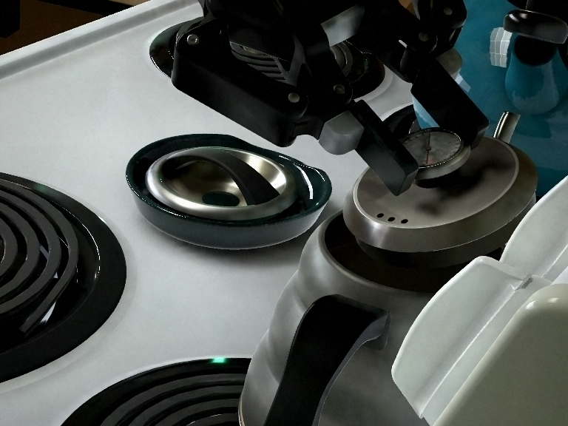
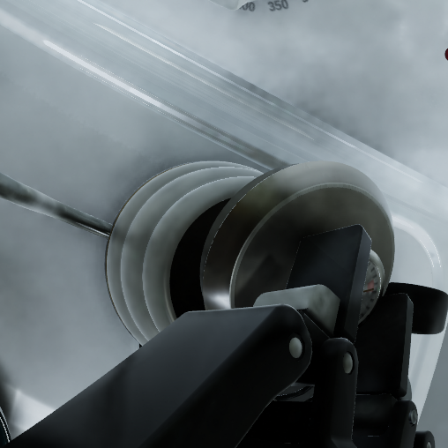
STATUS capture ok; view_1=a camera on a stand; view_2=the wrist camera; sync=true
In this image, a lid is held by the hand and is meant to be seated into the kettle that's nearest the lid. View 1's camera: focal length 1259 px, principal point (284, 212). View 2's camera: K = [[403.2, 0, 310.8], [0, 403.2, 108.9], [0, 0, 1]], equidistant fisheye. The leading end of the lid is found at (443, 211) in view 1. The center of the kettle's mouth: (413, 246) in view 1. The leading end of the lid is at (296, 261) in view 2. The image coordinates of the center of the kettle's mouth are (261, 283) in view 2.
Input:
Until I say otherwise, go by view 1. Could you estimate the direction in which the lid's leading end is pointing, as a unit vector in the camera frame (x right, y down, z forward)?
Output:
[0.27, 0.81, 0.53]
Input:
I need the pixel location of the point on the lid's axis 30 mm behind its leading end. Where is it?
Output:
(428, 153)
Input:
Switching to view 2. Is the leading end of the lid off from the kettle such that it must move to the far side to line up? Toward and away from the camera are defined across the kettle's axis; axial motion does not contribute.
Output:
no
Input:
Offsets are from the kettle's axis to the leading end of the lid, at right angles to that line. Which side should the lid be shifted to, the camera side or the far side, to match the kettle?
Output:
The camera side, 4.7 mm.
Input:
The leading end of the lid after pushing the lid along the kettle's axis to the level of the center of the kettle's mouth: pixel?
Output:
(275, 260)
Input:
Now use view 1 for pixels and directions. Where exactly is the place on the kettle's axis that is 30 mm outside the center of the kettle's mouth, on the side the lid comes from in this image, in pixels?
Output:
(424, 185)
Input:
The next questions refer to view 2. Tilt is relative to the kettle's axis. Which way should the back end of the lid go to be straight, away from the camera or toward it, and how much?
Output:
Toward the camera, 12 degrees.
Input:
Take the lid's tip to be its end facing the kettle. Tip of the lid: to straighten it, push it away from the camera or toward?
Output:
Away
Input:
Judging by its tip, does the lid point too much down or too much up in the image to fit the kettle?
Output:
up
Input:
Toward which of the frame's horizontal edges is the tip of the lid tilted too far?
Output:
Toward the top edge
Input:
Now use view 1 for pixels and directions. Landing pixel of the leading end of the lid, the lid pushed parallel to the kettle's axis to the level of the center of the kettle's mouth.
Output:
(435, 257)
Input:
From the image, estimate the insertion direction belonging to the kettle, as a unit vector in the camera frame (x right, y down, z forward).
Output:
[-0.10, 0.87, 0.47]
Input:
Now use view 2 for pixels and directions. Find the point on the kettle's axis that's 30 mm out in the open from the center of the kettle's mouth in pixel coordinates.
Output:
(288, 289)
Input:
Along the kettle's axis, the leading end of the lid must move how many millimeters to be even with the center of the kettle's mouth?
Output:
22.7 mm
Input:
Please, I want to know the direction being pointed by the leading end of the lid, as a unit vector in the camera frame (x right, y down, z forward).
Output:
[-0.55, -0.05, 0.84]
